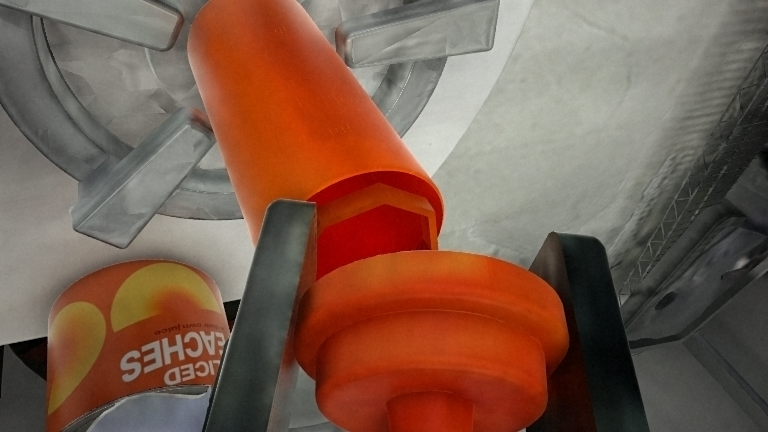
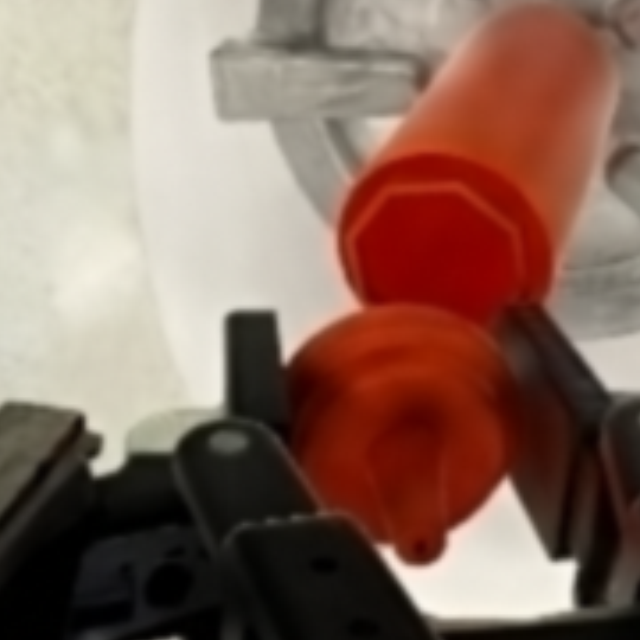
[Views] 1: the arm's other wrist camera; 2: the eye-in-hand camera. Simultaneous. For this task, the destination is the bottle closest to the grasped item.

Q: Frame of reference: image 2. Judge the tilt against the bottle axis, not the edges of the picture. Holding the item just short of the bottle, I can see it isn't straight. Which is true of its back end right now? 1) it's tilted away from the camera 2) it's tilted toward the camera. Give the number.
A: 2
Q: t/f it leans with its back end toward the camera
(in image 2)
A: true
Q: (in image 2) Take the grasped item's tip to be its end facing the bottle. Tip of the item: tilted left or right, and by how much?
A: Left by 20°
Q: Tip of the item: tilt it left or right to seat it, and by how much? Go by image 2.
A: Right by 20°
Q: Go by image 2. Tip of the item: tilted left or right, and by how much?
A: Left by 20°
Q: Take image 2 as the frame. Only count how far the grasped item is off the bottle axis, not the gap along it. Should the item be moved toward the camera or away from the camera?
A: toward the camera
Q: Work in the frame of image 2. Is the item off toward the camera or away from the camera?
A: away from the camera
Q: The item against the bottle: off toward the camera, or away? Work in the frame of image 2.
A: away
